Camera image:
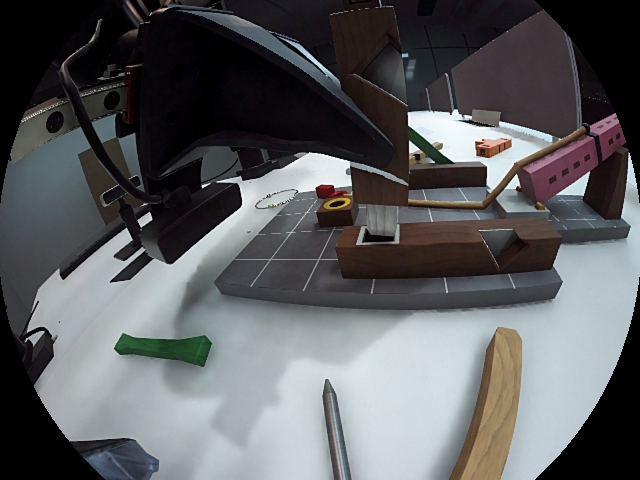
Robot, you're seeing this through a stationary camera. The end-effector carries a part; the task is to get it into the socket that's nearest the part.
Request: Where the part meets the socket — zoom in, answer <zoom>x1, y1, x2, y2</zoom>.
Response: <zoom>340, 160, 440, 260</zoom>
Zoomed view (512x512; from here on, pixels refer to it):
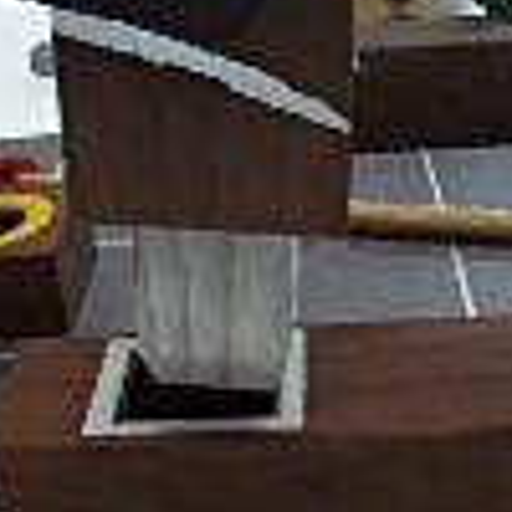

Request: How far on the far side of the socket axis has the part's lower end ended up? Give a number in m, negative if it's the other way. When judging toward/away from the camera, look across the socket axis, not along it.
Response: -0.0011

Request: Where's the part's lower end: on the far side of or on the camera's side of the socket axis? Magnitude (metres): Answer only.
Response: camera's side, 0.0011 m

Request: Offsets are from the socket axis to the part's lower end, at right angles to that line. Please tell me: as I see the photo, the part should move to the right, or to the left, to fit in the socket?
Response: To the left

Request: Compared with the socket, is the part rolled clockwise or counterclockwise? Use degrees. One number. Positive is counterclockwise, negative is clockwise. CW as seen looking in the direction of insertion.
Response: -3
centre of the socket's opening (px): (199, 380)
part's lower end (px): (219, 362)
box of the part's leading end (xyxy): [149, 332, 286, 395]
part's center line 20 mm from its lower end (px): (218, 134)
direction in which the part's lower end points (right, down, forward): [0.14, 0.83, 0.54]
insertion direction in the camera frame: [0.24, 0.84, 0.49]
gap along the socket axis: 0.0021 m
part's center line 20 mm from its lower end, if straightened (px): (189, 134)
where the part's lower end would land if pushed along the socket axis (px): (222, 384)
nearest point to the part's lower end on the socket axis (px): (196, 358)
